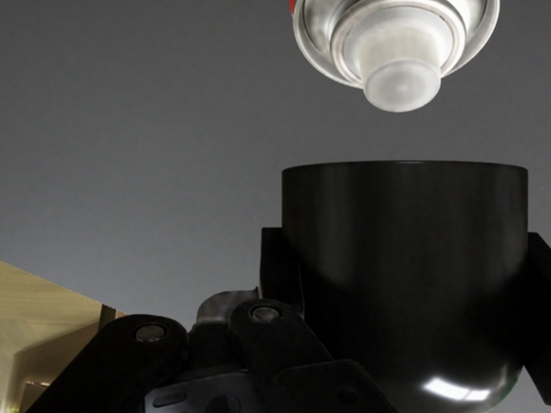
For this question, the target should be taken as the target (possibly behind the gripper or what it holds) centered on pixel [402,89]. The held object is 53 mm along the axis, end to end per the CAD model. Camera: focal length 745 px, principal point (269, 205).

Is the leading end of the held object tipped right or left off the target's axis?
Right

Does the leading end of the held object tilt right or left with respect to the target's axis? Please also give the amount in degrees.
Right, 6 deg

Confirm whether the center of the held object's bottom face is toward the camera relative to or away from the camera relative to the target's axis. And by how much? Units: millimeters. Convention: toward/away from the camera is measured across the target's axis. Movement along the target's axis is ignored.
Away, 2 mm

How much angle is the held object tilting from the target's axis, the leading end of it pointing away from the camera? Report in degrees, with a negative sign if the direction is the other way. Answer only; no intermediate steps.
-31

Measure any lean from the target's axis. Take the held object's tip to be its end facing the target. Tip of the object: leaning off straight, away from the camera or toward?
Toward

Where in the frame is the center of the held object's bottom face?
(401, 172)

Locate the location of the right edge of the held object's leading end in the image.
(526, 171)

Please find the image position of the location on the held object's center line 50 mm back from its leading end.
(400, 404)

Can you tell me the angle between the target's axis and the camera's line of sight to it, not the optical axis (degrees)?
48 deg

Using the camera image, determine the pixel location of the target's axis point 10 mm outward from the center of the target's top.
(405, 122)

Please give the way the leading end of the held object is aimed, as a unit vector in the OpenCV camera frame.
[0.01, -1.00, 0.04]

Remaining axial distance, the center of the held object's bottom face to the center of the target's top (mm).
22 mm

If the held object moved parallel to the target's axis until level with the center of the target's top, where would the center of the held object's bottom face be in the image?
(393, 97)
